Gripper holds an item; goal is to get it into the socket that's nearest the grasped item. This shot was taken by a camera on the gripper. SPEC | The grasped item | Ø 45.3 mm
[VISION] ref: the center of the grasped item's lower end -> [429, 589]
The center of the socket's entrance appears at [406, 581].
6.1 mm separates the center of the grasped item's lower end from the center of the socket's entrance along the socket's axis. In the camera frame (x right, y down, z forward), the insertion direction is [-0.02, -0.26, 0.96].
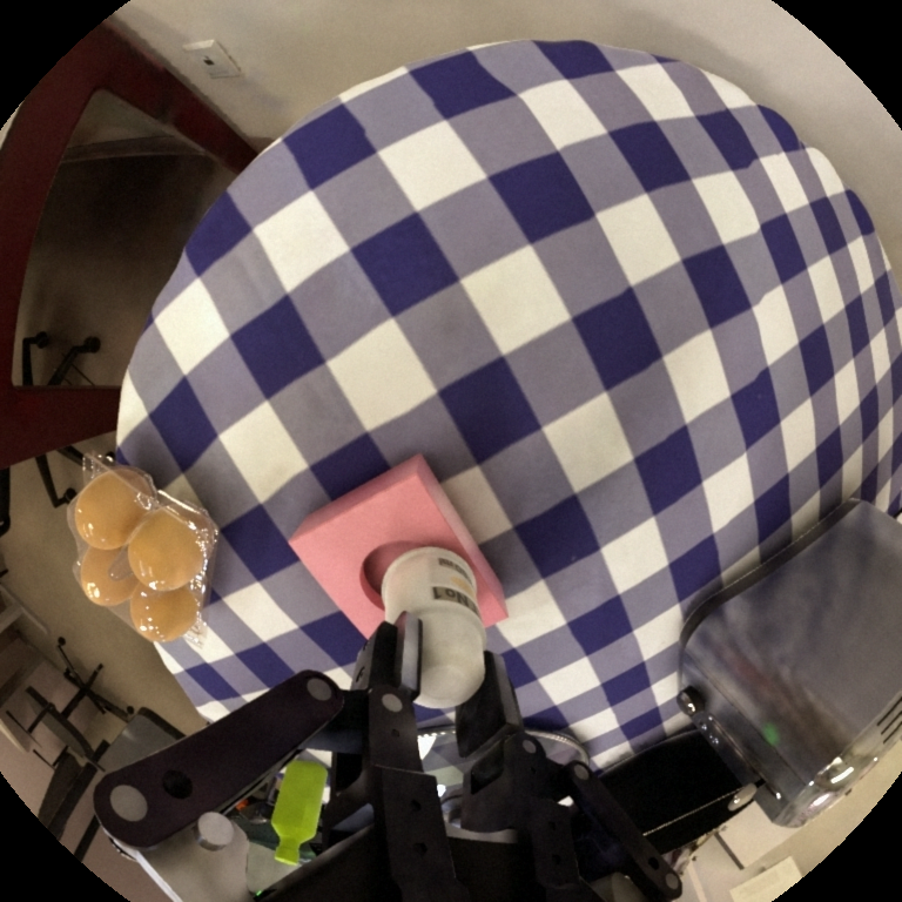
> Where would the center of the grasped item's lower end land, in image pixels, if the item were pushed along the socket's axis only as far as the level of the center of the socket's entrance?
[429, 582]
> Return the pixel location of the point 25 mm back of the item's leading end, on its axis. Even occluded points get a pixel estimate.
[432, 614]
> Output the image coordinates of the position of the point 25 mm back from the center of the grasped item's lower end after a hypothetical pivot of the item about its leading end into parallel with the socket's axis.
[427, 623]
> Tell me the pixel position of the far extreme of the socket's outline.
[403, 616]
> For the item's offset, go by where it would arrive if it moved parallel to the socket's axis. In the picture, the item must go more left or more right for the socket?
More left
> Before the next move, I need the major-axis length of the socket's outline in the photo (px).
95
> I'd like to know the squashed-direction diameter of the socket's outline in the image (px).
76
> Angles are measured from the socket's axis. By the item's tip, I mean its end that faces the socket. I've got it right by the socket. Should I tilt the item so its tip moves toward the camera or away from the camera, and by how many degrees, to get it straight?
Tip toward the camera, 10.7°
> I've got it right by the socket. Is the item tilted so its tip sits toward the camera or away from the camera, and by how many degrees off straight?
Tip away from the camera, 10.7°
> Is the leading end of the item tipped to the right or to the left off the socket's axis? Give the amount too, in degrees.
3.8 degrees left
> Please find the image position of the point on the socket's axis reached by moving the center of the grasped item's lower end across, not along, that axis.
[405, 588]
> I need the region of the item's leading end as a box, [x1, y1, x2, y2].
[382, 546, 475, 628]
